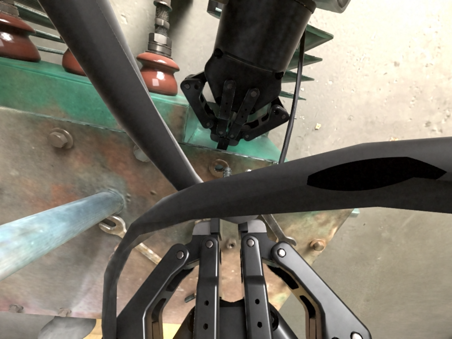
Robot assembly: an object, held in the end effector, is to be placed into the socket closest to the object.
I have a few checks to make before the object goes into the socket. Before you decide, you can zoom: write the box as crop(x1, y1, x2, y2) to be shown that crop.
crop(160, 100, 260, 200)
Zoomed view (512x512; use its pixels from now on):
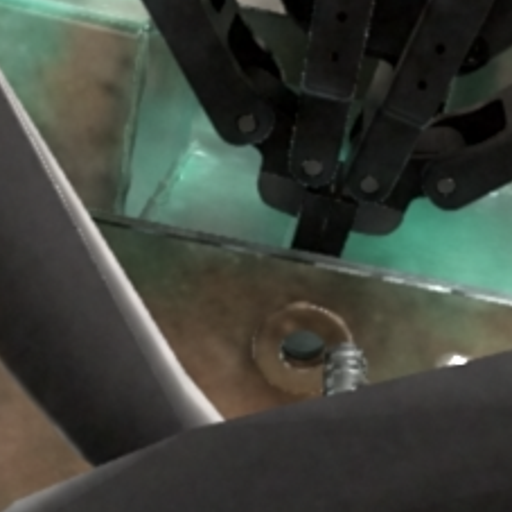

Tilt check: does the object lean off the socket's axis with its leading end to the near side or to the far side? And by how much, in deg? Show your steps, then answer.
Leading end at (344, 359)
10 mm back along its center line: (345, 386)
If it were straight, that would be at (345, 384)
The difference has a component of 2.1 px to the far side
At about 4.43 px/mm, that's 2.1 / 4.43 = 0.5 mm
Its back end leans asin(0.5 / 10) = 3° that way, so its leading end points to the near side
So: near side, 3°

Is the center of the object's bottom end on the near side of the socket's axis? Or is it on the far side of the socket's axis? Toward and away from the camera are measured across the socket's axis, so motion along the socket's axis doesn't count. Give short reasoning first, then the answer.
Leading end at (344, 359), socket at (302, 351)
Gap along the axis ≈ 26.8 mm
Pushed straight in, it lands at (341, 303)
Its miss has a component of 47.2 px to the near side
Scale that way ≈ 3.82 px/mm
Offset = 47.2 / 3.82 = 12.4 mm
So: near side

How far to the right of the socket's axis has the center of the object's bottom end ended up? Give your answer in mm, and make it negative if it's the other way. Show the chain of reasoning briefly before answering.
Leading end at (344, 359), socket at (302, 351)
Gap along the axis ≈ 26.8 mm
Pushed straight in, it lands at (341, 303)
Its miss has a component of 38.7 px right
Scale that way ≈ 4.26 px/mm
Offset = 38.7 / 4.26 = 9.1 mm
So: 9.1
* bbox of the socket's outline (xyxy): [279, 330, 326, 371]
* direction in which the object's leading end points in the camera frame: [-0.02, -0.52, 0.86]
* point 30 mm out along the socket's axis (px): (300, 419)
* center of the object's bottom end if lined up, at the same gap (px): (301, 411)
